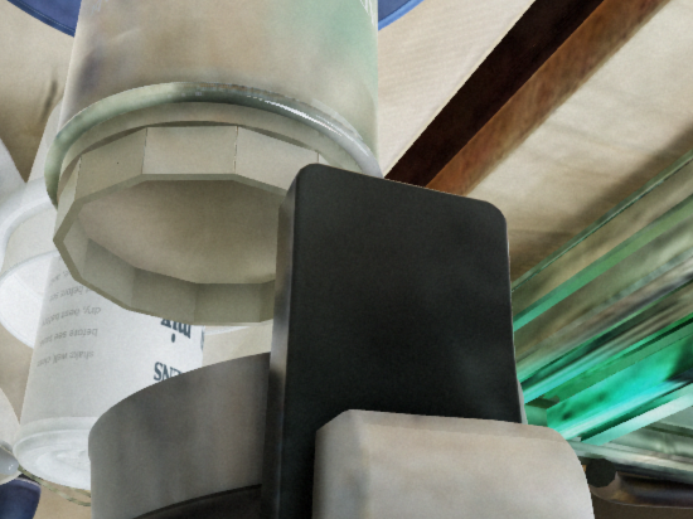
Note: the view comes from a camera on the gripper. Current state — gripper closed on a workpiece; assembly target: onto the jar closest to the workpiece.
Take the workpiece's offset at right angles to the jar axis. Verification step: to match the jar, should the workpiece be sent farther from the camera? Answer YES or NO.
YES
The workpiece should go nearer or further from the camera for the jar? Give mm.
Further, 12.0 mm.
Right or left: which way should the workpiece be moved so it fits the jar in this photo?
left
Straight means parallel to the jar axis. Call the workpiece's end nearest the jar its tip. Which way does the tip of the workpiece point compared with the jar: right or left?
Left
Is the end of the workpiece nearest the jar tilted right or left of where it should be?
left
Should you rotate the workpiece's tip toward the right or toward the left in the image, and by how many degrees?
Toward the right, 8.8°
